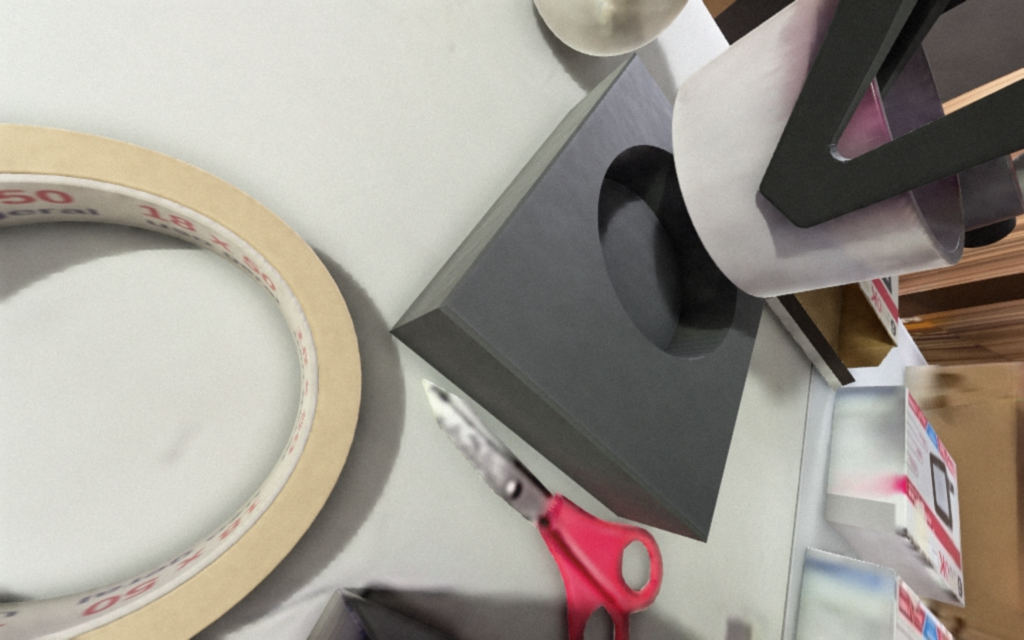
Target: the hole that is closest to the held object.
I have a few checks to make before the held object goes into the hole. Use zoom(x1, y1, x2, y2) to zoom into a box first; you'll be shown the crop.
zoom(390, 0, 960, 570)
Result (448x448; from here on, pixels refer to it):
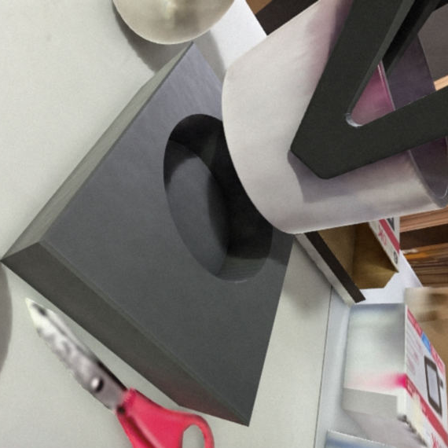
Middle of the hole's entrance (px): [225, 196]
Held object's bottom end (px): [277, 144]
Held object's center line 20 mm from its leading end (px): [331, 122]
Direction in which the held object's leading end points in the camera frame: [-0.55, 0.14, 0.82]
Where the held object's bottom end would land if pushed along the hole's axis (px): [231, 164]
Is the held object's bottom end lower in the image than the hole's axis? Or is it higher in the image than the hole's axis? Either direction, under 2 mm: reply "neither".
Higher
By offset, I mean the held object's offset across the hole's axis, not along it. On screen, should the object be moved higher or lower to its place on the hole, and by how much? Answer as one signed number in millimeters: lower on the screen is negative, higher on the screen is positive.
-13 mm
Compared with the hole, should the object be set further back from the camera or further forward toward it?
Further forward
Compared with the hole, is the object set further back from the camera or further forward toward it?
Further back
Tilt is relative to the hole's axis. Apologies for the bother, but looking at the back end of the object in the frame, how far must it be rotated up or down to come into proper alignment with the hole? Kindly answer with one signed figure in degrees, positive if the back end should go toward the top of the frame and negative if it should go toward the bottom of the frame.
+2°
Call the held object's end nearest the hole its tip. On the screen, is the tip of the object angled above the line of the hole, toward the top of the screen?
Yes
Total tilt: 2 deg
